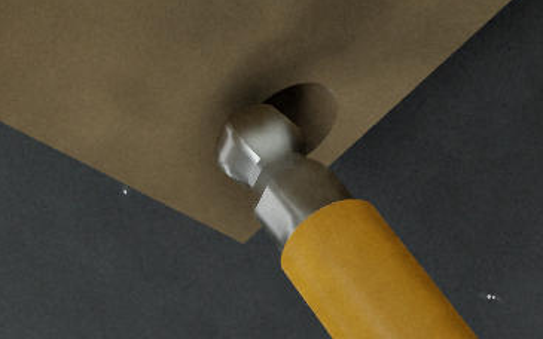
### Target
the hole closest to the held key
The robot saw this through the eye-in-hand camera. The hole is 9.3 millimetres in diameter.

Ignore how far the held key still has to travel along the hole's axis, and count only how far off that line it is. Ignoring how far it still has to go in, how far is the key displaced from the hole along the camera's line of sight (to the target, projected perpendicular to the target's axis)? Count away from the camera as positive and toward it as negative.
-6.2 mm
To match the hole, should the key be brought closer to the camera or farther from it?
Farther
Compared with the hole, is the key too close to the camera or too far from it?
Too close
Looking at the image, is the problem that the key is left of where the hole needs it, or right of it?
It's left of it.
